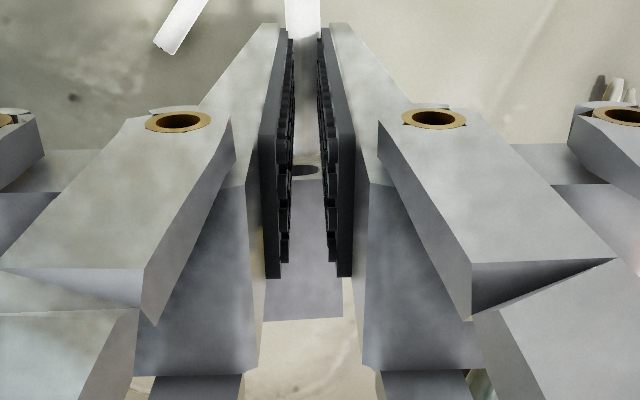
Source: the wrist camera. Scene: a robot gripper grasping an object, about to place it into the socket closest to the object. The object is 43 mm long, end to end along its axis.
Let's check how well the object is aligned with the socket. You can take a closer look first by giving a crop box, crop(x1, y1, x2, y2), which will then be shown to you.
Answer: crop(240, 10, 430, 200)
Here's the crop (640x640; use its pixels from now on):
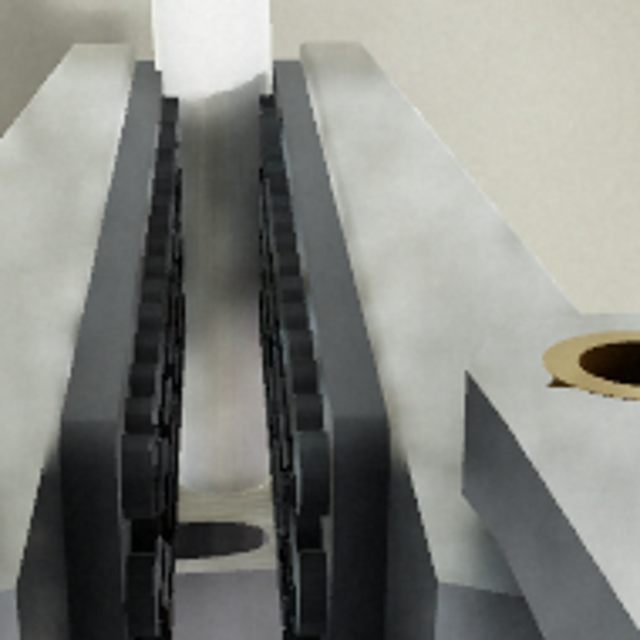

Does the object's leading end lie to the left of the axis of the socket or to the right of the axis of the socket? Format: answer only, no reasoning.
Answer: right

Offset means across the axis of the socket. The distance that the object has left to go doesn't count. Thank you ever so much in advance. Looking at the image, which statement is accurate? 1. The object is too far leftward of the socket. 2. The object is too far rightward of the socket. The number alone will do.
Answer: 2

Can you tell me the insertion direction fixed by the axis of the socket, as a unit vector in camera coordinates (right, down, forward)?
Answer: [0.04, 0.95, 0.30]

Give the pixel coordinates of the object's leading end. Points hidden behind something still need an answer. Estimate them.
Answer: (226, 476)

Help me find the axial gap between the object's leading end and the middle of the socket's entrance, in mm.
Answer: 3.2

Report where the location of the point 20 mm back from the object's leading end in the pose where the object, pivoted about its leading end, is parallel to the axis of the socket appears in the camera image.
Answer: (214, 217)

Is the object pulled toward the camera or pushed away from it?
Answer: pushed

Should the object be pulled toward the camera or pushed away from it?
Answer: pulled

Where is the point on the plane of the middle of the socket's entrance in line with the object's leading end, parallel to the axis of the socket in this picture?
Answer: (228, 516)

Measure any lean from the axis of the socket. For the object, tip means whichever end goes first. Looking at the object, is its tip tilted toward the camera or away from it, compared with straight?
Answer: away

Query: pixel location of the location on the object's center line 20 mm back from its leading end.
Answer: (218, 241)

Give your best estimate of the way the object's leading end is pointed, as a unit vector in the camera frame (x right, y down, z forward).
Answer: [0.01, 0.80, 0.60]

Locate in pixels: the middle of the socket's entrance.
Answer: (180, 540)
